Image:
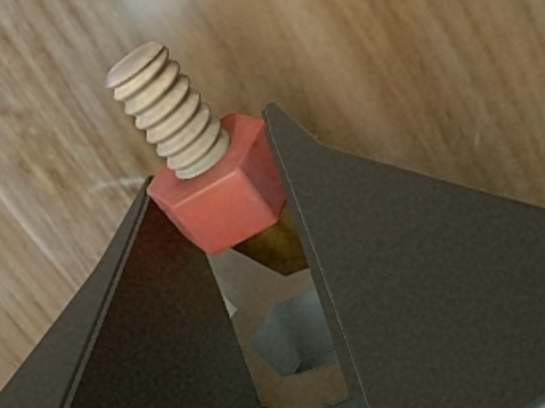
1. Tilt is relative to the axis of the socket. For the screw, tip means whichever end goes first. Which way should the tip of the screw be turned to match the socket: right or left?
Left
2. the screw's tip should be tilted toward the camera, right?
yes
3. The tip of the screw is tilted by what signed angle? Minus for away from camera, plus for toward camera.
-5°
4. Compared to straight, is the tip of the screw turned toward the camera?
No
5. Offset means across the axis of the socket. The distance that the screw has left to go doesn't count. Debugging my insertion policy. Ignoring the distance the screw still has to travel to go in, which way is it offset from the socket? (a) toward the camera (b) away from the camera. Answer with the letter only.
b
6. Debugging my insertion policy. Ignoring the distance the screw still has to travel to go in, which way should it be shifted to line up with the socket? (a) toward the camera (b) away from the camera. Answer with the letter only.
a
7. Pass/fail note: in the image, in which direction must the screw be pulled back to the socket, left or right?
Right
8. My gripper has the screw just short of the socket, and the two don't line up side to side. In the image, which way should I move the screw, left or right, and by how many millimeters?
Right, 3.7 mm
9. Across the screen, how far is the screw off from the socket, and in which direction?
3.7 mm to the left
